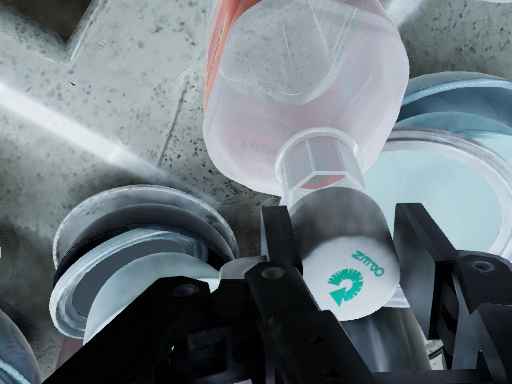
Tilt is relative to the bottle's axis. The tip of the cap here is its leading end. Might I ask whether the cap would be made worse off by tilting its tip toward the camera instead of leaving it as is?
No
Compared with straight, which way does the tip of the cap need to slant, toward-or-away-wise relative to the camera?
Toward the camera
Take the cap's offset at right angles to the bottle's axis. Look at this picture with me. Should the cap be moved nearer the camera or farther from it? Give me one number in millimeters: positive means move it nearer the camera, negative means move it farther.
-4.4 mm
